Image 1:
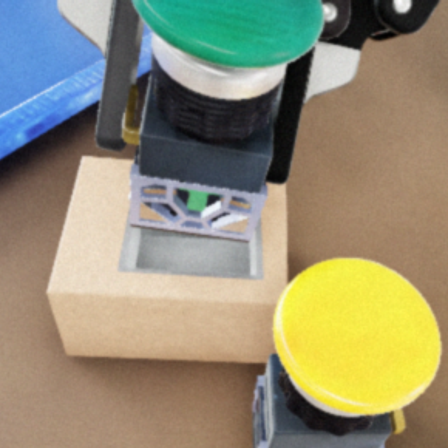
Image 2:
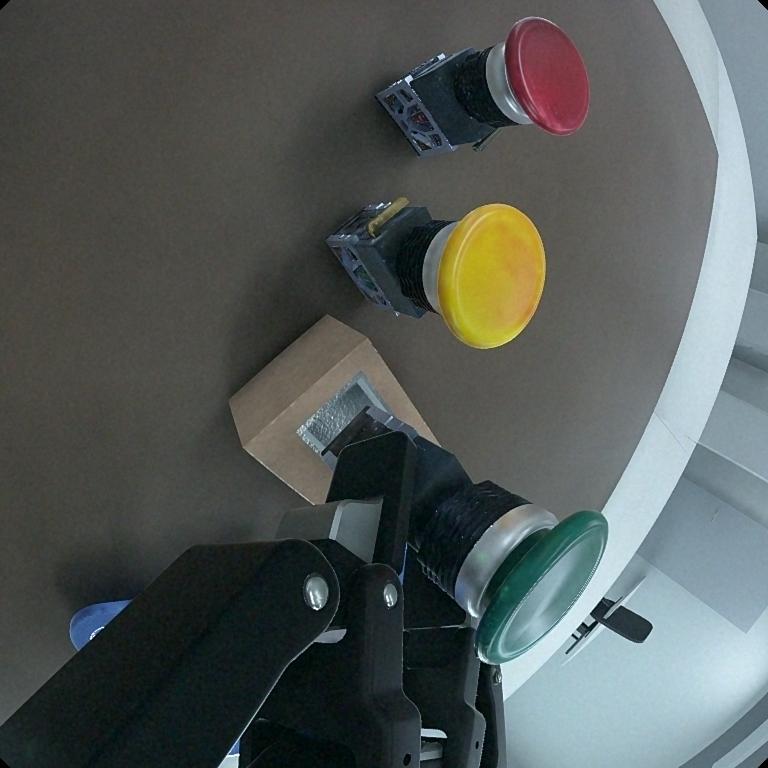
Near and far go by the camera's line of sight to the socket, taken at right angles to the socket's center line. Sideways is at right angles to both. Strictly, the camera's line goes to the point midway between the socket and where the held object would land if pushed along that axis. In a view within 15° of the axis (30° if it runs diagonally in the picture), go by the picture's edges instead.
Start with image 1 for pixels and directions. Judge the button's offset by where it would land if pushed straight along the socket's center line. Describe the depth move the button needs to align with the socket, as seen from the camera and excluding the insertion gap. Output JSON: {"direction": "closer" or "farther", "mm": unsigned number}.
{"direction": "closer", "mm": 2.4}
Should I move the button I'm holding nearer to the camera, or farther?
I should move it nearer.
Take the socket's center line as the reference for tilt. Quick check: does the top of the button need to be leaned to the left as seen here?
Yes.
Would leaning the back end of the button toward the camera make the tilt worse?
Yes
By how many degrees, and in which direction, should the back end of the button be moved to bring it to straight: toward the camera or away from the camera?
6°, away from the camera
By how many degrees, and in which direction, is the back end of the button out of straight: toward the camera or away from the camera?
6°, toward the camera
